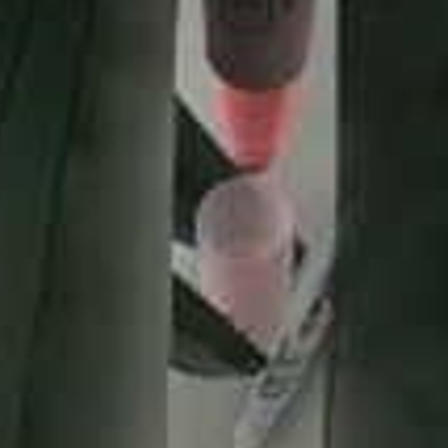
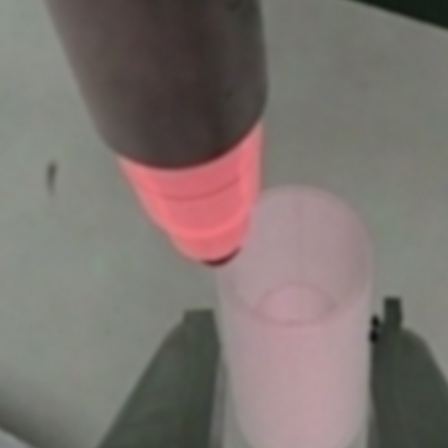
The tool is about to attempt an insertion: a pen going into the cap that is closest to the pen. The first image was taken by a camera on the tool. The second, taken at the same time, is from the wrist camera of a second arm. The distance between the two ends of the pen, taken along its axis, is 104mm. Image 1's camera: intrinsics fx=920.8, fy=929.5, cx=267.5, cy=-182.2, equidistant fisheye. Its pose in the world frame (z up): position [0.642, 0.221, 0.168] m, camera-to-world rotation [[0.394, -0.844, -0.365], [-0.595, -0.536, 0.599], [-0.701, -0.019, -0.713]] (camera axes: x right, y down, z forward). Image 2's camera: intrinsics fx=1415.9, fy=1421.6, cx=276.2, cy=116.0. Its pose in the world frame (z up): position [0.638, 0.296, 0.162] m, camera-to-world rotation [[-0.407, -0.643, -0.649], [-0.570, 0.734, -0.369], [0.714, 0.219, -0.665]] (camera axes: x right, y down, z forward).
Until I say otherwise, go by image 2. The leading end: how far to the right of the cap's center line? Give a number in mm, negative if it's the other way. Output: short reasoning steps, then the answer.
Leading end at x=220, y=254, cap at x=293, y=256
Gap along the axis ≈ 3.2 mm
Pushed straight in, it lands at x=223, y=270
Its miss has a component of 71.0 px left
Scale that way ≈ 12.62 px/mm
Offset = 71.0 / 12.62 = 5.6 mm
=> -5.6

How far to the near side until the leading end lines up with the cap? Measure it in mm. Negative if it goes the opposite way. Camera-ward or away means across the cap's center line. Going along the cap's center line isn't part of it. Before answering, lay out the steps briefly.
Image 2: leading end at x=220, y=254, cap at x=293, y=256
Image 1: leading end at x=251, y=171, cap at x=245, y=220
Let g be the gap along the axis, d the offset away from image 2's camera, and s the offset to the right in image 2
s ≈ -5.6 mm
In image 2 it looks 0.4 mm out along the axis: 0.38 g + 0.92 d + 0.06 s = 0.4
In image 1 it looks 6.4 mm out along the axis: 0.41 g - 0.2 d - 0.89 s = 6.4
Solving: g = 3.2 mm, d = -0.5 mm
=> -0.5

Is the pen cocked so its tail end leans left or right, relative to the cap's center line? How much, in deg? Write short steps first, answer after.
Leading end at x=220, y=254
30 mm back along its center line: x=174, y=58
If it were straight, that would be at x=188, y=58
The difference has a component of 13.1 px left
At about 17.15 px/mm, that's 13.1 / 17.15 = 0.8 mm
Its tail end leans asin(0.8 / 30) = 2° that way, so its leading end points right
=> Left, 2°
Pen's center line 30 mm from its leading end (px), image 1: x=257, y=31
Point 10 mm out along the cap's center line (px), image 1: x=246, y=186
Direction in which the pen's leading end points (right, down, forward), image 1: [-0.03, 0.77, 0.64]
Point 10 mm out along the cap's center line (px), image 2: x=290, y=203
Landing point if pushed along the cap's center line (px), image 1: x=251, y=182

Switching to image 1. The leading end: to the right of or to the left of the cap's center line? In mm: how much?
Right, 0.7 mm

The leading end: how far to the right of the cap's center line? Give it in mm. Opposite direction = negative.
0.7

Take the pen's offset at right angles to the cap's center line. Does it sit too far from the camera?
Yes.

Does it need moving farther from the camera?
No.
